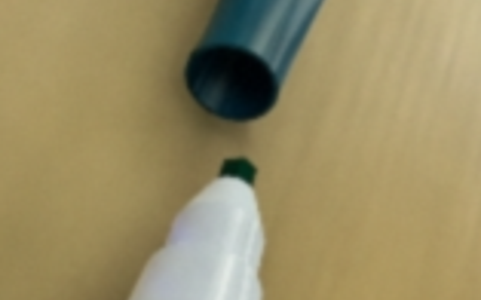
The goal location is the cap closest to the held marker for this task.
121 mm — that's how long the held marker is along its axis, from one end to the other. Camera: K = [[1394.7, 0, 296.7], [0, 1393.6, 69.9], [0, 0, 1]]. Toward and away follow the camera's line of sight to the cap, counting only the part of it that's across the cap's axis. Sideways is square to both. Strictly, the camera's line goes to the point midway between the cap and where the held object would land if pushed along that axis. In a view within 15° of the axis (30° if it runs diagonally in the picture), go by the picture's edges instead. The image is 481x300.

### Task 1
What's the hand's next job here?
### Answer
Swing the held marker's tail end 3.9° left, pivoting on its leading end. Shift the held marker 5.4 mm left. Then guide it straight in.
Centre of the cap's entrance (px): (231, 82)
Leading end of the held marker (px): (237, 161)
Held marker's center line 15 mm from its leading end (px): (214, 235)
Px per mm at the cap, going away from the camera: 5.2
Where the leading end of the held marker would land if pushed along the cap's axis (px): (265, 97)
